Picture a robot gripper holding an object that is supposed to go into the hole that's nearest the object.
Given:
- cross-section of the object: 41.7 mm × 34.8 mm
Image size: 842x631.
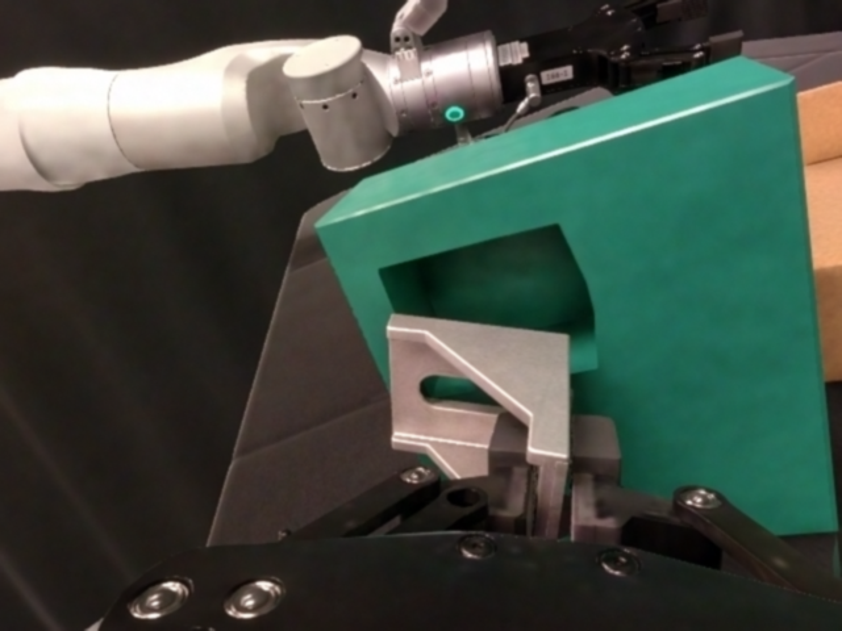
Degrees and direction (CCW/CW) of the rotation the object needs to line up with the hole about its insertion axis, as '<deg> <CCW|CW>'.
20 CCW
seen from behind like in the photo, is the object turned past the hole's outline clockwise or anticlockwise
clockwise
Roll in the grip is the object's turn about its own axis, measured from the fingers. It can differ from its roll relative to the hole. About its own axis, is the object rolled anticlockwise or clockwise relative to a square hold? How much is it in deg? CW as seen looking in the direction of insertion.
clockwise, 5°
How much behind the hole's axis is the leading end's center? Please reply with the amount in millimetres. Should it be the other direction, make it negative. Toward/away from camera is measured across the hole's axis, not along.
17.1
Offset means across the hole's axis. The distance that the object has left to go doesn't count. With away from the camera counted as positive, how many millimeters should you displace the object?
-17.1 mm
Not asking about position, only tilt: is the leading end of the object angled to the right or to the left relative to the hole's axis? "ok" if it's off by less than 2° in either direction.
ok
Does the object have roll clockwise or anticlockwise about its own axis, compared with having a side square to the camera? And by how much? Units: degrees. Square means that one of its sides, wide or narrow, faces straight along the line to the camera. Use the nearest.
anticlockwise, 9°
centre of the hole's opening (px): (492, 318)
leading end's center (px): (479, 381)
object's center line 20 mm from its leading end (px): (466, 436)
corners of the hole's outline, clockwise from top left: (376, 269), (569, 217), (609, 367), (430, 398)
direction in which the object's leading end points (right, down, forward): [0.22, -0.48, 0.85]
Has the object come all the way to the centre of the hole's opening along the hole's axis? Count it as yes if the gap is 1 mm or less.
yes
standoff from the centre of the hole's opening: 0.5 mm
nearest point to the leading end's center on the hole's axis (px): (492, 319)
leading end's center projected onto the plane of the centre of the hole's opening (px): (479, 380)
